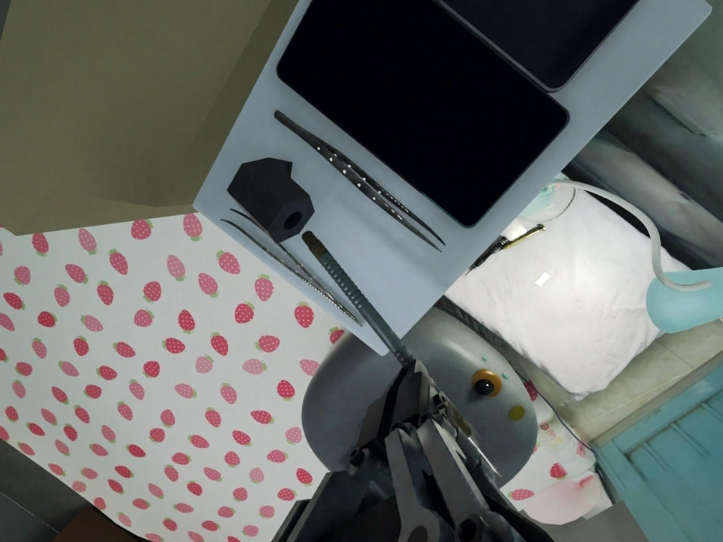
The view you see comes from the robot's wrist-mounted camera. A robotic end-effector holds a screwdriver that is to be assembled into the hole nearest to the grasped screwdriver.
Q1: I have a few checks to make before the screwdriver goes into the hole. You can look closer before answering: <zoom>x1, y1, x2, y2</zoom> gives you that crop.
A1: <zoom>250, 170, 350, 270</zoom>
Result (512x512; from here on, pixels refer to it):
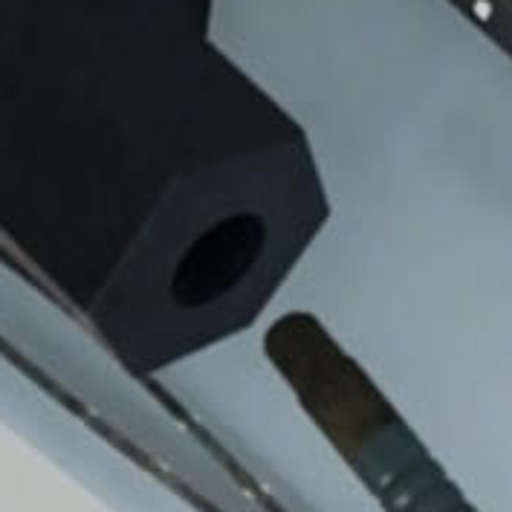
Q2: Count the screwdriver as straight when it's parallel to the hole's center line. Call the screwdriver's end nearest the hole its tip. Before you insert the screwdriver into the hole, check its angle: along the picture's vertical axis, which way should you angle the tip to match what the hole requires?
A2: Down
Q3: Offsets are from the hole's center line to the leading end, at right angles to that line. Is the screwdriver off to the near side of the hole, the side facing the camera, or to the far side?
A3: far
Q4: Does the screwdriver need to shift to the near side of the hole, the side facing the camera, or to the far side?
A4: near
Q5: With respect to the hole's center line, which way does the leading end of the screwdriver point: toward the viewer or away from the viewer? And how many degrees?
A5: Toward, 3°
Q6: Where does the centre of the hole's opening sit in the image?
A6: (218, 260)
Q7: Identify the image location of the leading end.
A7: (282, 326)
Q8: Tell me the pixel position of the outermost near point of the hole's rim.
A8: (196, 239)
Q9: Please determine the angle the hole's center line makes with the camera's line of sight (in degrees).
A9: 62°
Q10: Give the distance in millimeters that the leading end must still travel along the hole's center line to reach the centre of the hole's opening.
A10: 7.4 mm
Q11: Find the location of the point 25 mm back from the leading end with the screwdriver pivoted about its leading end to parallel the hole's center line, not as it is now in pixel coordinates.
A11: (431, 471)
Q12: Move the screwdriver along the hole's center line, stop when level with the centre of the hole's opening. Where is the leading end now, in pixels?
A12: (240, 285)
